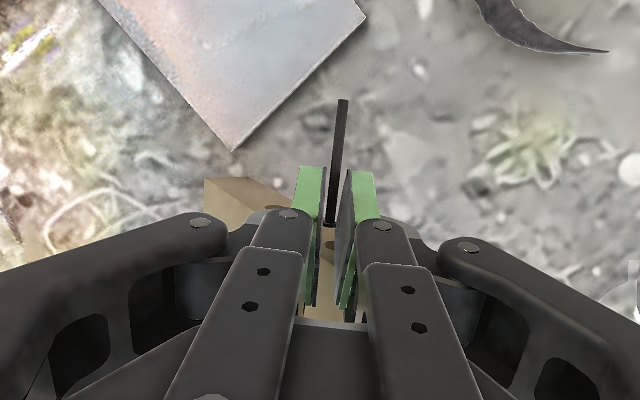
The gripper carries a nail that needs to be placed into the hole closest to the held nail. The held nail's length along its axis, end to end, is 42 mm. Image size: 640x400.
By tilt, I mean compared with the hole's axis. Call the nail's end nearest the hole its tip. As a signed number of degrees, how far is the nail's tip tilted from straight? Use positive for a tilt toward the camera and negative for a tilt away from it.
+2.3°

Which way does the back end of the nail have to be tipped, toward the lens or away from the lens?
Toward the lens

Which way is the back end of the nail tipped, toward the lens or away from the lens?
Away from the lens

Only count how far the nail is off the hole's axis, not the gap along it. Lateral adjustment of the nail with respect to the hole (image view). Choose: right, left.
Right

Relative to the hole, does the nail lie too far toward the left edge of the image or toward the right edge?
It lies too far toward the left edge.

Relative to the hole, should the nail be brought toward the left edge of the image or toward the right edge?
It should be brought toward the right edge.

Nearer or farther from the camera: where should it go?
farther
